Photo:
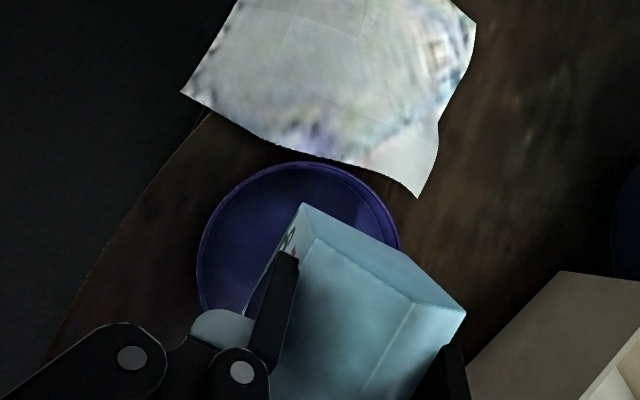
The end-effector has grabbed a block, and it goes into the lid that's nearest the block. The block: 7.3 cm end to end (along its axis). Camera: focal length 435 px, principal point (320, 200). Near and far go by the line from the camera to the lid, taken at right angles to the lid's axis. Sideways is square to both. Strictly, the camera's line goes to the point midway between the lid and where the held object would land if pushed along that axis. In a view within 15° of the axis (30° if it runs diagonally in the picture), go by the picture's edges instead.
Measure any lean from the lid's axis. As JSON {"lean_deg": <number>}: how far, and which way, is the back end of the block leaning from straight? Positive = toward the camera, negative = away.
{"lean_deg": 9.2}
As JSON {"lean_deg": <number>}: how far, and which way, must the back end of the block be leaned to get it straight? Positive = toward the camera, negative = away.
{"lean_deg": -9.2}
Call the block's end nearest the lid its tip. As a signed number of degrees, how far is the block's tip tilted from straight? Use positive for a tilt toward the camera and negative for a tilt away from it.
-9.2°
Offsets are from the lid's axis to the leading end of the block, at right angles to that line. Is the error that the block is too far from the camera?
Yes
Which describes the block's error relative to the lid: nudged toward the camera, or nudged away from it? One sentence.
It's nudged away from the camera.
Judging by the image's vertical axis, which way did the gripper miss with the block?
Down
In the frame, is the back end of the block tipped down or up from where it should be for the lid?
down
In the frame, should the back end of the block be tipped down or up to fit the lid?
up
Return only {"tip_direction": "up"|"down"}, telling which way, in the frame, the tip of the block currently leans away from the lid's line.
{"tip_direction": "up"}
